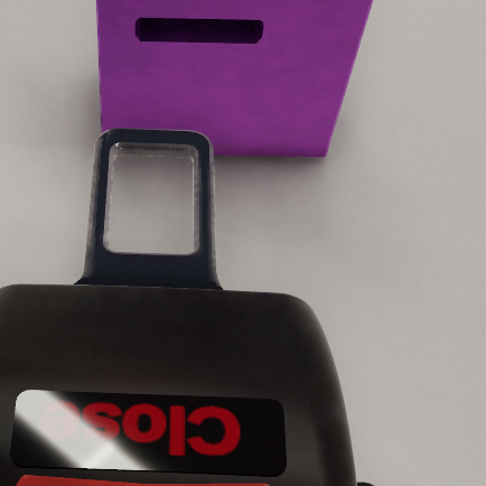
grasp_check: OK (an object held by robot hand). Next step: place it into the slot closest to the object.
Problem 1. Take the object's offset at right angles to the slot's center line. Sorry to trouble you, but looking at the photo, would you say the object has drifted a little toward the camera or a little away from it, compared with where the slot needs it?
away

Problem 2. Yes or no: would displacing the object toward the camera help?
Yes

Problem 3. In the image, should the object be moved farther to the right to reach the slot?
Yes

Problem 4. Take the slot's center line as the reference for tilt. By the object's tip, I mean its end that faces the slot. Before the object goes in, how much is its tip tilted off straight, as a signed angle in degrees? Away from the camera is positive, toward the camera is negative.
+8.7°

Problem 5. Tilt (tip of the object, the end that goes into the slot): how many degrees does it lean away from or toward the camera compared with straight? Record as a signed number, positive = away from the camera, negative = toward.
8.7°

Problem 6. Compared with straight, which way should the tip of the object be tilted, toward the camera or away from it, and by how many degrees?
Toward the camera, 8.7°
